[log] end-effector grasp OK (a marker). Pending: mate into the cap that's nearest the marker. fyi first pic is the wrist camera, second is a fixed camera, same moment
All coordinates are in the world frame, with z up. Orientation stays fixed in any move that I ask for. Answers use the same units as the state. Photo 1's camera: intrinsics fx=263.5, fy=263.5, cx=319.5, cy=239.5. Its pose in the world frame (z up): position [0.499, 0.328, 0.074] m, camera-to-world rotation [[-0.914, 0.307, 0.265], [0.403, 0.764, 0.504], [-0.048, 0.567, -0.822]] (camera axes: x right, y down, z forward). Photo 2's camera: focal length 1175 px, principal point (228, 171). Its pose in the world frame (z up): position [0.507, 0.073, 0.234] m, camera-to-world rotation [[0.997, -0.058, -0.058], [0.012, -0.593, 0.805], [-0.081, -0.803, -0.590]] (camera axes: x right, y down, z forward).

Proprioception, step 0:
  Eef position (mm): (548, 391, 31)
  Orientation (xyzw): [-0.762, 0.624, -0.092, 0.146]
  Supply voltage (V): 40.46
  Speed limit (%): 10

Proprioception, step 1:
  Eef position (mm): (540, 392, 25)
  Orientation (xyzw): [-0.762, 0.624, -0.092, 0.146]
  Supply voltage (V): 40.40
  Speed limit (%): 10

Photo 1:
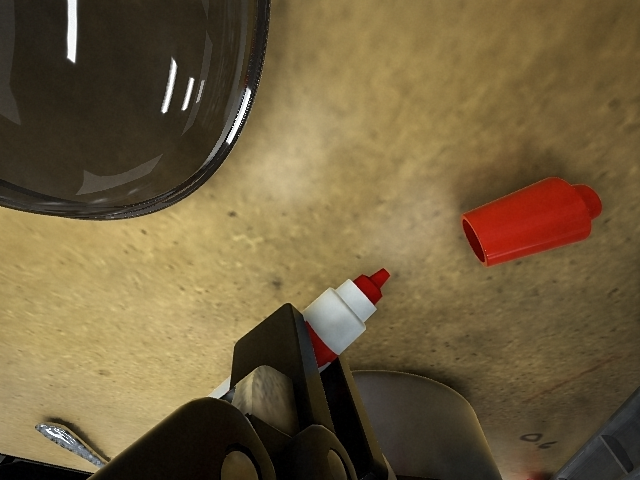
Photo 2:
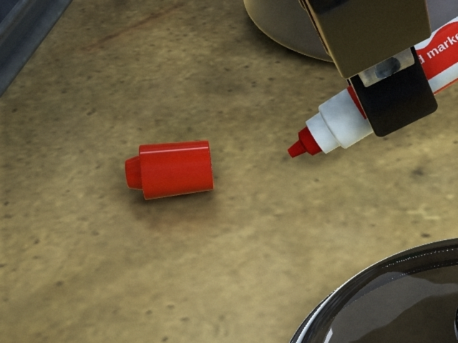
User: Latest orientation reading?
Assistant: [-0.762, 0.624, -0.092, 0.146]
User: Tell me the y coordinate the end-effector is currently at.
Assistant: 392
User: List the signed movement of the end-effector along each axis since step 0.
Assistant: (-8, 1, -6)
